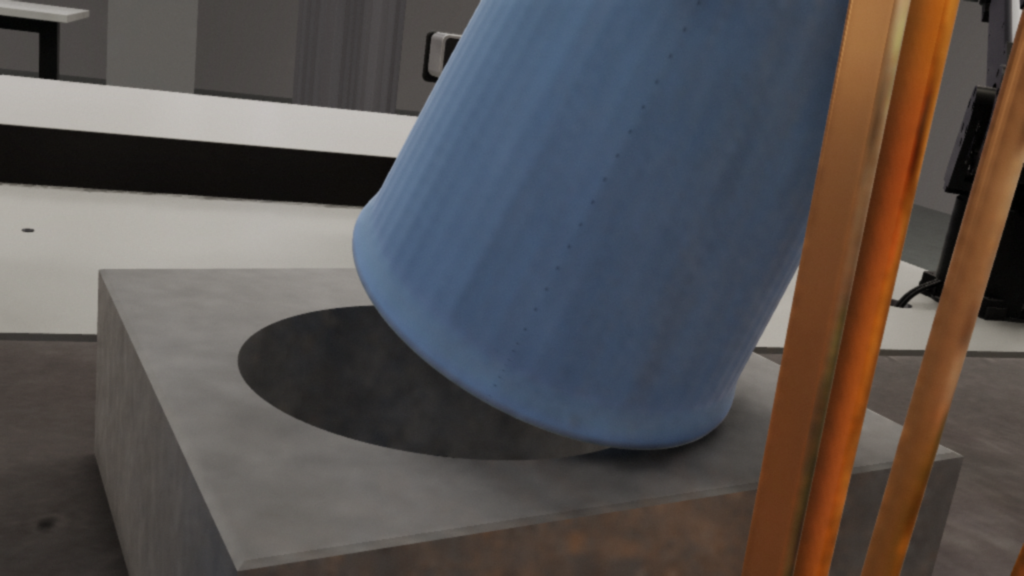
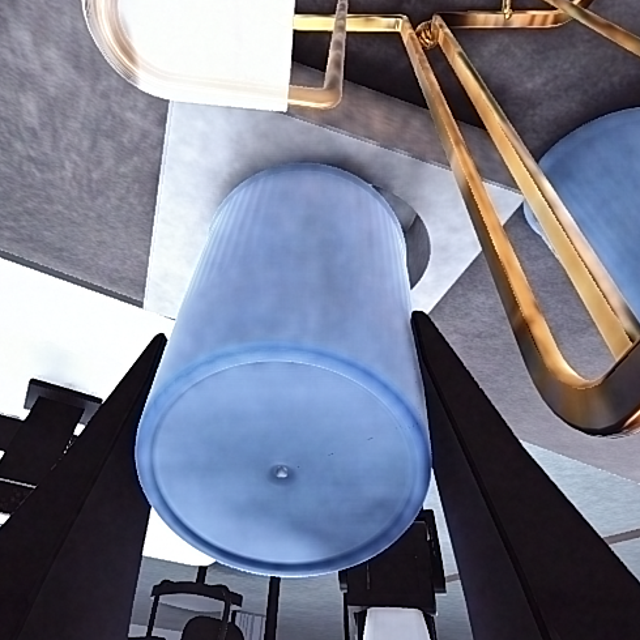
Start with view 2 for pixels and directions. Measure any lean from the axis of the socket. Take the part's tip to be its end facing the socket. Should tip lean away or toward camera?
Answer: toward
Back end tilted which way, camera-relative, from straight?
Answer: Toward the camera.
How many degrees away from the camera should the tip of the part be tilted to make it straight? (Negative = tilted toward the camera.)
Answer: -22.9°
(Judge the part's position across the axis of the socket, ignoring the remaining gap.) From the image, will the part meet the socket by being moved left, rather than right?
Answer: No
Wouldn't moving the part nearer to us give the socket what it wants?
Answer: No
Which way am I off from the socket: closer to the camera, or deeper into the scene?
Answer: Closer to the camera.
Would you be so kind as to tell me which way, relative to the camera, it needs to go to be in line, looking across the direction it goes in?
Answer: Away from the camera
